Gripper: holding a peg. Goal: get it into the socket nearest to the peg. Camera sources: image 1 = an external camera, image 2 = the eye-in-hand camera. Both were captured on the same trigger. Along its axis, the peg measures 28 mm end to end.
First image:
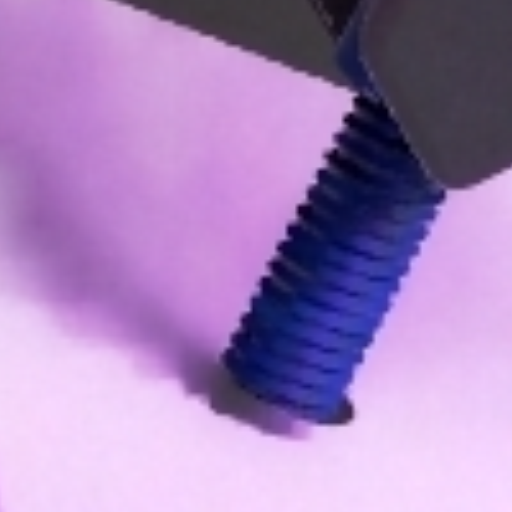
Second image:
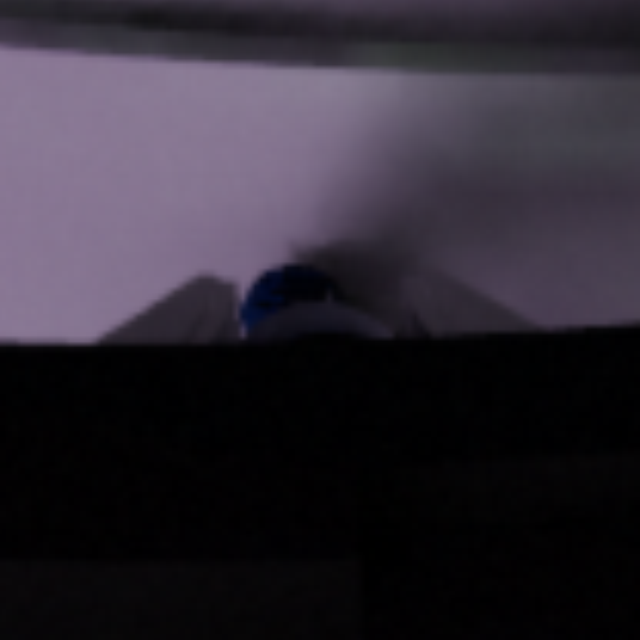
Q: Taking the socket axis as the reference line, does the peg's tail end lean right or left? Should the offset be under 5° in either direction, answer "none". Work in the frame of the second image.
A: none
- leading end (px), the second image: [293, 311]
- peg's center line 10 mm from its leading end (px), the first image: [350, 244]
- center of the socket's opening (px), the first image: [291, 384]
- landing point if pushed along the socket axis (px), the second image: [292, 304]
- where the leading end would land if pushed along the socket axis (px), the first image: [262, 413]

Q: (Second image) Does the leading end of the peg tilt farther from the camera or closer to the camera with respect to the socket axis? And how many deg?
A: 0°

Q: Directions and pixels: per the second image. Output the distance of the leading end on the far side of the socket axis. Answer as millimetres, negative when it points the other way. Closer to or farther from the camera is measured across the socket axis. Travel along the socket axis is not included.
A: -4.4
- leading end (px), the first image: [277, 386]
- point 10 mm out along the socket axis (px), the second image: [369, 385]
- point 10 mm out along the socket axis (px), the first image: [363, 253]
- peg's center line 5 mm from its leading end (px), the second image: [298, 328]
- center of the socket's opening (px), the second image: [361, 348]
